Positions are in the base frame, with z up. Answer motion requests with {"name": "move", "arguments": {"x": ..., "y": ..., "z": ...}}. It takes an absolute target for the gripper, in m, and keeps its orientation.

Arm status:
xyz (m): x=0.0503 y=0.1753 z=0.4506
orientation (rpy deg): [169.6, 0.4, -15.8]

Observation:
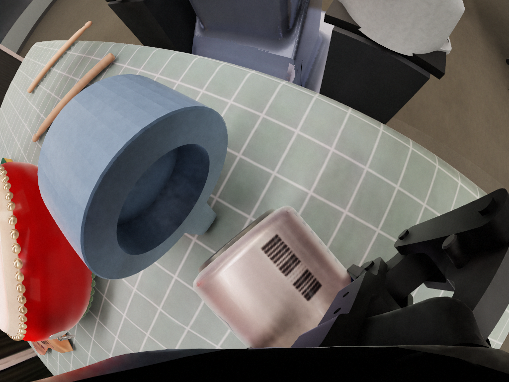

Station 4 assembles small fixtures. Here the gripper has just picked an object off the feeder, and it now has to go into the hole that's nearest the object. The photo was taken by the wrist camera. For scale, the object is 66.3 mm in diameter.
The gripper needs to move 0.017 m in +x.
{"name": "move", "arguments": {"x": 0.0673, "y": 0.1753, "z": 0.4506}}
